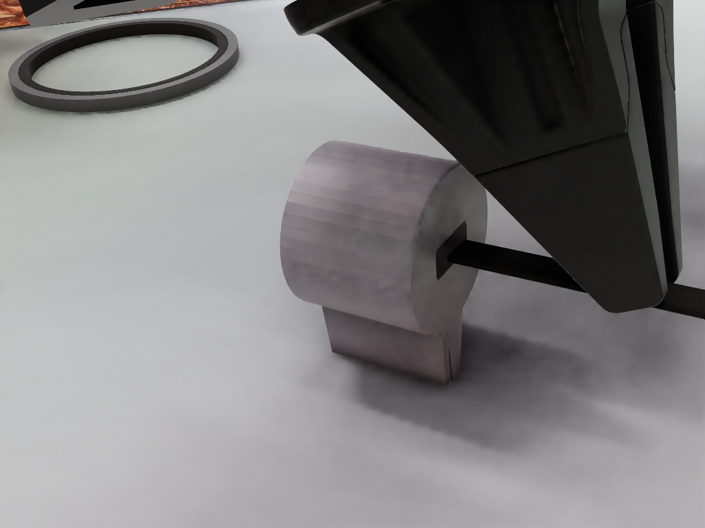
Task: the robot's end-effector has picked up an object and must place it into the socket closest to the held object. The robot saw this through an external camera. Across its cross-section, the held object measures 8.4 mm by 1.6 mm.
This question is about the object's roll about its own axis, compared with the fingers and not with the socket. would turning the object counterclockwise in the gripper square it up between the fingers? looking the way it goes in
no
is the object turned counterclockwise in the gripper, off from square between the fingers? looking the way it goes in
yes
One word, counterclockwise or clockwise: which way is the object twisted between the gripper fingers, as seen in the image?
counterclockwise
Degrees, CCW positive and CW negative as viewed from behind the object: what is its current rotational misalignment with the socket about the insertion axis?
-4.7°
